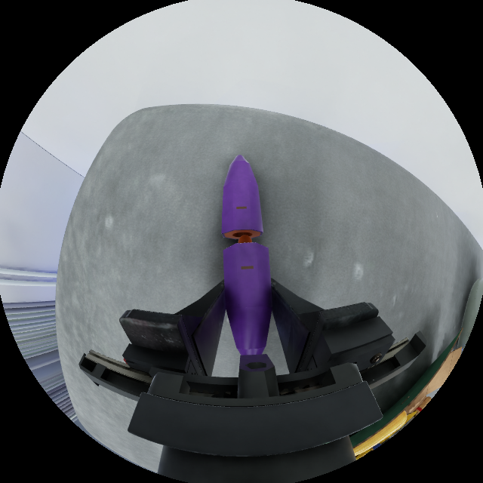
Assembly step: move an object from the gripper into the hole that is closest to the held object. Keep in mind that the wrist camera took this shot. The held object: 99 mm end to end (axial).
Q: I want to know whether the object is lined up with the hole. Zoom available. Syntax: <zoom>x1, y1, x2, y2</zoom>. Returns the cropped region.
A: <zoom>180, 200, 280, 300</zoom>
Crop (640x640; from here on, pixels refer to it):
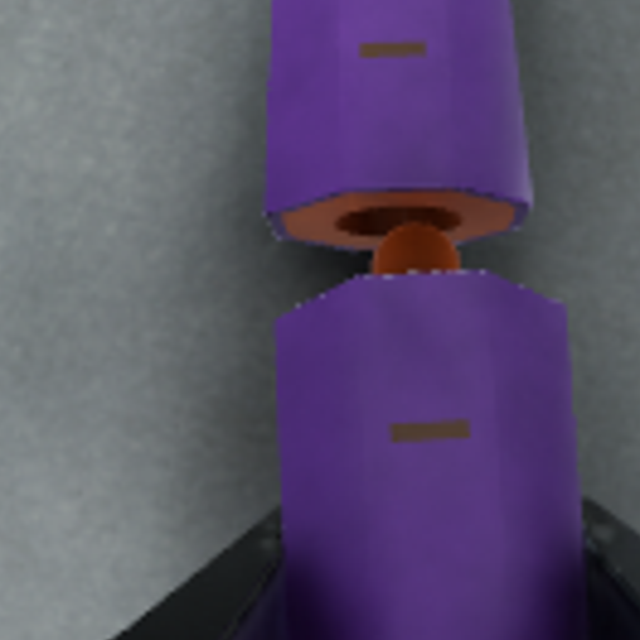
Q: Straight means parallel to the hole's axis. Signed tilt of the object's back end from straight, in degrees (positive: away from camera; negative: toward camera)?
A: -17°
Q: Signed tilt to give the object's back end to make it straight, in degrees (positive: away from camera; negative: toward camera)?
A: +17°
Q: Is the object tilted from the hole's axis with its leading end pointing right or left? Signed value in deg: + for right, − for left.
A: -1
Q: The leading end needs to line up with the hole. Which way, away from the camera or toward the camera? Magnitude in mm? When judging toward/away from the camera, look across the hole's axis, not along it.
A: Hard to tell from this view: somewhere between 4 mm toward and 8 mm away. A closer look or another angle would help.
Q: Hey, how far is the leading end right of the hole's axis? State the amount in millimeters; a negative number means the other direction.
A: 2
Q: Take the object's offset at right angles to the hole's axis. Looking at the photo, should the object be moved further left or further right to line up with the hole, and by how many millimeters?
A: Further left, 2 mm
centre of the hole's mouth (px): x=399, y=221
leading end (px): x=413, y=229
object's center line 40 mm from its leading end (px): x=432, y=535
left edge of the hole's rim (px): x=335, y=223
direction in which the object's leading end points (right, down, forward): [-0.04, -0.88, 0.47]
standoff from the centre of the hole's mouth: 2 mm
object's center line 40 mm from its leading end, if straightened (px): x=425, y=543
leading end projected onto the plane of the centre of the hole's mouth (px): x=413, y=213
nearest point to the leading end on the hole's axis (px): x=399, y=237
